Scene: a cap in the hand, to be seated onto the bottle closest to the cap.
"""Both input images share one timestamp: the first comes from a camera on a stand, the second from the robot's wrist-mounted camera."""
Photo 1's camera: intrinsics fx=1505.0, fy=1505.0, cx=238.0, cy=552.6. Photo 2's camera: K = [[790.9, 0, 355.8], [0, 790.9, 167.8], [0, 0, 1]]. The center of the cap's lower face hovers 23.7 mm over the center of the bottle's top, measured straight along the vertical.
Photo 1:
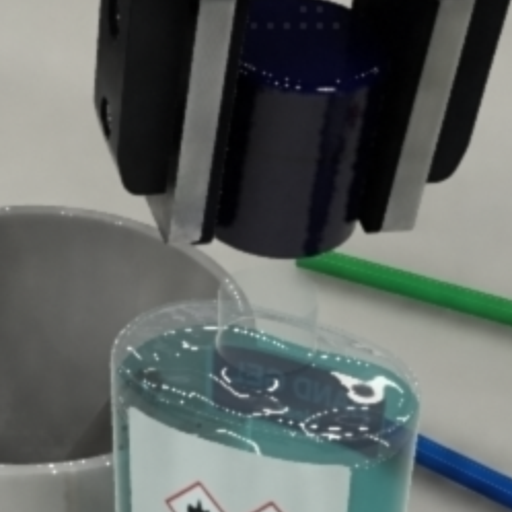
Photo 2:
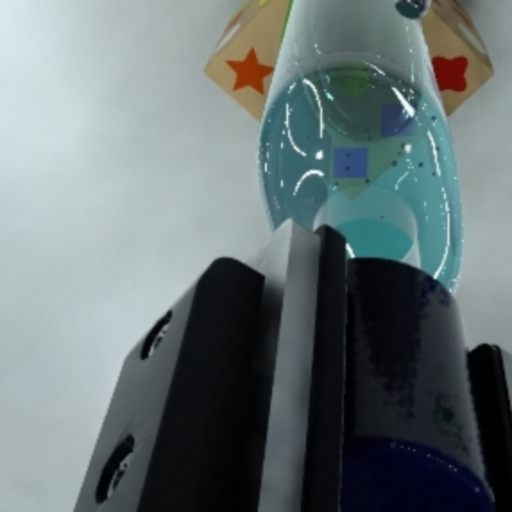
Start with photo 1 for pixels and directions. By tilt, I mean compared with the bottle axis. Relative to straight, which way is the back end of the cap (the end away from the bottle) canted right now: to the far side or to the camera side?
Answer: Camera side
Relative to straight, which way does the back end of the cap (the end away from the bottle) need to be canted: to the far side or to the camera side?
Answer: Far side
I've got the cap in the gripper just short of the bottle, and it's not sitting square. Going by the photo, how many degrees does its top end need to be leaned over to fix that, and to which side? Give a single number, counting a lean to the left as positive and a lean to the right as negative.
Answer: 5°
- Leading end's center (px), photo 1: (273, 209)
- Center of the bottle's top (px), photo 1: (265, 345)
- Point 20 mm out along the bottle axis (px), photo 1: (271, 231)
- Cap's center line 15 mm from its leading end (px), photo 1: (288, 115)
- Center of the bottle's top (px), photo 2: (364, 230)
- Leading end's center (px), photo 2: (365, 332)
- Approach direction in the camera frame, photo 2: [0.00, -0.44, 0.90]
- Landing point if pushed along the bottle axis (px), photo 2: (364, 232)
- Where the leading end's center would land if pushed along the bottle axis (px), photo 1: (266, 345)
